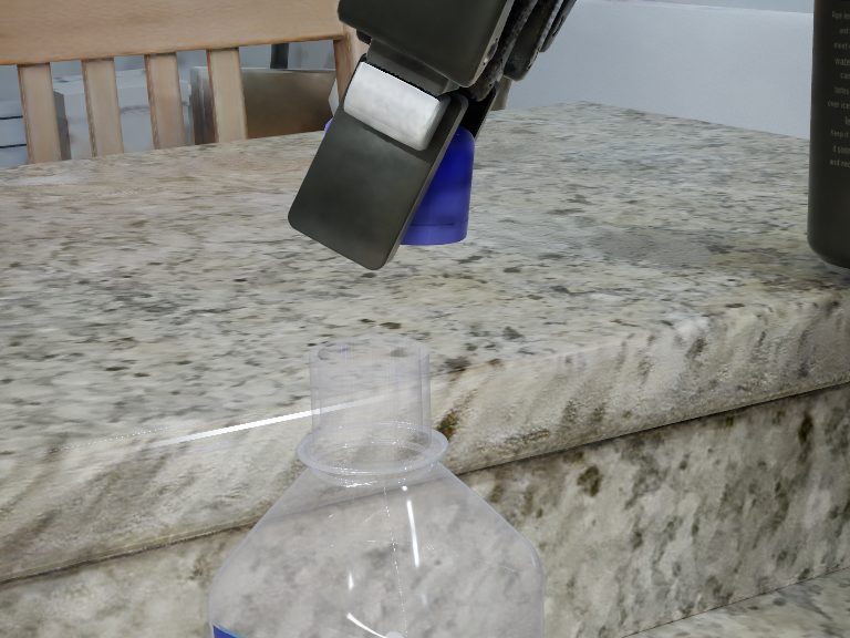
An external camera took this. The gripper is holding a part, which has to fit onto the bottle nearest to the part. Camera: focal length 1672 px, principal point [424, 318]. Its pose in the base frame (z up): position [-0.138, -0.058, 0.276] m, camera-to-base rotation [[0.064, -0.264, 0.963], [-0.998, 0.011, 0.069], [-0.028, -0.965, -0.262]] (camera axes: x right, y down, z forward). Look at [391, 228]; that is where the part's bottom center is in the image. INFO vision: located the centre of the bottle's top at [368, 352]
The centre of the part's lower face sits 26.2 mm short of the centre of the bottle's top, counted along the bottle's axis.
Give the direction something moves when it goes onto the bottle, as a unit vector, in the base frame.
[0.00, 0.00, -1.00]

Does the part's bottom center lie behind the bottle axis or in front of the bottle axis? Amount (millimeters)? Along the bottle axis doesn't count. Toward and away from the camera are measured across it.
In front, 0.3 mm

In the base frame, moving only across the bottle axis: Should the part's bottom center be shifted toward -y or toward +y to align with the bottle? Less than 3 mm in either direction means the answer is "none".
+y

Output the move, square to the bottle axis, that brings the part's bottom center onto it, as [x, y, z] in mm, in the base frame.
[-0.3, 5.5, 0.0]

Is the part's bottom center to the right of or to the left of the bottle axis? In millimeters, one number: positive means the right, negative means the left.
5.5

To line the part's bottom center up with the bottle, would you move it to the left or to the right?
Left

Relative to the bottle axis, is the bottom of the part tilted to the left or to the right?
Left

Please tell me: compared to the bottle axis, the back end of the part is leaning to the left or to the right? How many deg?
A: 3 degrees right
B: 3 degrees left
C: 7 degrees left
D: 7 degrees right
D
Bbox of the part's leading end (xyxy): [315, 213, 466, 246]
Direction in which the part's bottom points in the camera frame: [-0.10, 0.96, 0.24]
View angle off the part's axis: 79 degrees
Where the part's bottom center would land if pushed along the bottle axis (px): [395, 351]
